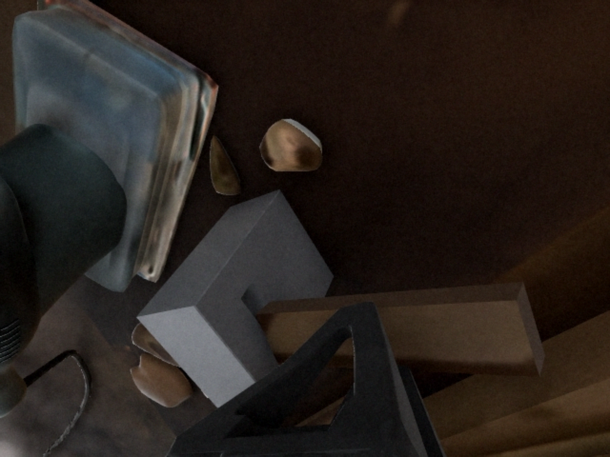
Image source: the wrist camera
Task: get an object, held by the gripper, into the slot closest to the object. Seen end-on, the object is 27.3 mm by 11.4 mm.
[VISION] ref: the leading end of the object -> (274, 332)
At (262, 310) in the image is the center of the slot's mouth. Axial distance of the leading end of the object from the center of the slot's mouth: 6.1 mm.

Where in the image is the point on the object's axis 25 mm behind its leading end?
(315, 332)
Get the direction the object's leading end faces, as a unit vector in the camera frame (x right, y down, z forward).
[-0.76, 0.16, 0.63]
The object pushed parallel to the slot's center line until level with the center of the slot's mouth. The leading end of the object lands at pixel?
(264, 334)
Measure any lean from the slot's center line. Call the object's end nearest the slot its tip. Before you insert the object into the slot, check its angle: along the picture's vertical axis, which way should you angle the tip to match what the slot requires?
Down
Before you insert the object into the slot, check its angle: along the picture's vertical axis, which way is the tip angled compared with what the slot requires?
Up
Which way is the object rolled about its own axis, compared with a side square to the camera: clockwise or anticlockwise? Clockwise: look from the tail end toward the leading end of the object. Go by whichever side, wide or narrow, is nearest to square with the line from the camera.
Anticlockwise
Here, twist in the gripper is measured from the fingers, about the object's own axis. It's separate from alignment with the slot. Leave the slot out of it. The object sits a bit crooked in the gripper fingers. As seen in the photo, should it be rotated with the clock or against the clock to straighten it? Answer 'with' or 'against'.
against
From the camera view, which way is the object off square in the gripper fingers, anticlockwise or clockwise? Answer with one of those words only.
clockwise
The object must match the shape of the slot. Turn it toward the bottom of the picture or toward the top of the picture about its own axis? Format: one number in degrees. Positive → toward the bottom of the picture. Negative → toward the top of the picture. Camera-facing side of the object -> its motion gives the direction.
14
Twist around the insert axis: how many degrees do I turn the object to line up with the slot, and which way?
14°, counterclockwise
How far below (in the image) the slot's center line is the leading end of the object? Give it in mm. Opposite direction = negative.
10.9
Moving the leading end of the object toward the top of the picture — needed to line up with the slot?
Yes
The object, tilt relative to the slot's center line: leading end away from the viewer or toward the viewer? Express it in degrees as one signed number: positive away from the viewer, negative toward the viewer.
5
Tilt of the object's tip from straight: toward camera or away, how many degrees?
Away, 5°
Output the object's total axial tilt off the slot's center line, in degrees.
7
